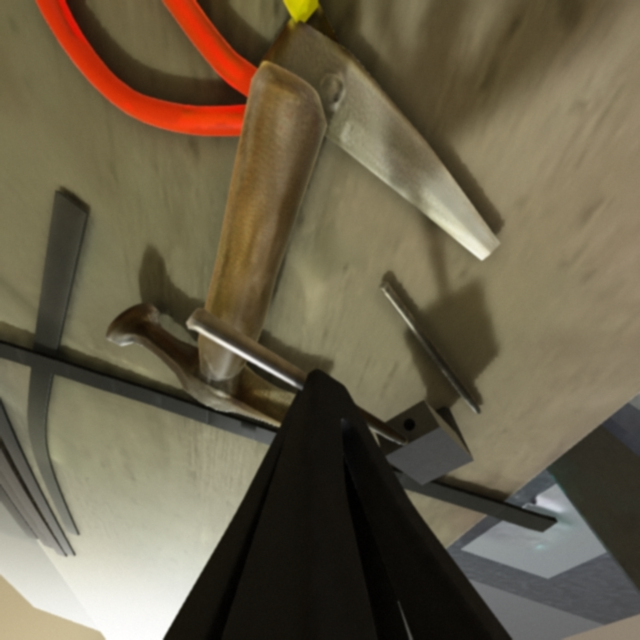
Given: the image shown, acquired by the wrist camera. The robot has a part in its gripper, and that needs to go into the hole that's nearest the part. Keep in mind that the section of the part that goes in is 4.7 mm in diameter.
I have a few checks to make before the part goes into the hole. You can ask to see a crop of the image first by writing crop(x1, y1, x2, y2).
crop(330, 390, 430, 490)
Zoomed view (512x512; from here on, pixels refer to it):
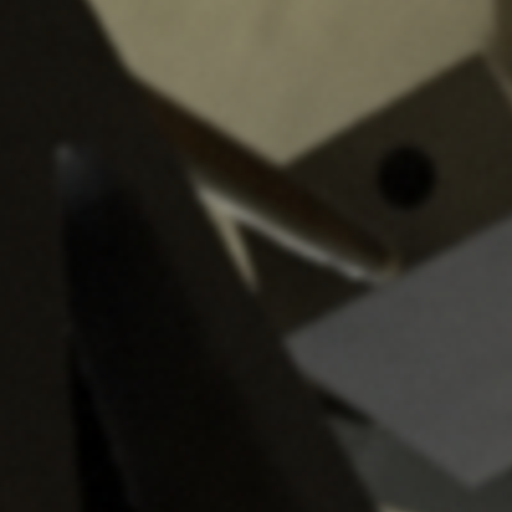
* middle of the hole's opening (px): [405, 176]
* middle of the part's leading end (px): [378, 260]
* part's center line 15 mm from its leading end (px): [285, 205]
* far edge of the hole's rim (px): [382, 158]
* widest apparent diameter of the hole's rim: 64 px
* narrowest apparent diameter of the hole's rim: 59 px
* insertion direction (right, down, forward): [0.66, 0.63, 0.41]
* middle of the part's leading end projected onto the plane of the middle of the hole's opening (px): [384, 265]
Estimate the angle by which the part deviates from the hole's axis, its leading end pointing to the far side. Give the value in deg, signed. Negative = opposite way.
+5
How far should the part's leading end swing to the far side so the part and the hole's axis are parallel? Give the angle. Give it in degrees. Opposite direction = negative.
-5
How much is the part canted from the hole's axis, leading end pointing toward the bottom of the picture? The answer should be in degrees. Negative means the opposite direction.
-4
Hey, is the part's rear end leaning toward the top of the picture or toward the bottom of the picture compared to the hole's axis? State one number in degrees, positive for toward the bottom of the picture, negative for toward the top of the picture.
+4
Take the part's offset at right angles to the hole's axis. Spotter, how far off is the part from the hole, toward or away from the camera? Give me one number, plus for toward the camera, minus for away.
+3.1 mm
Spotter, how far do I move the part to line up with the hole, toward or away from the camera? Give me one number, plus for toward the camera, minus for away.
-3.1 mm
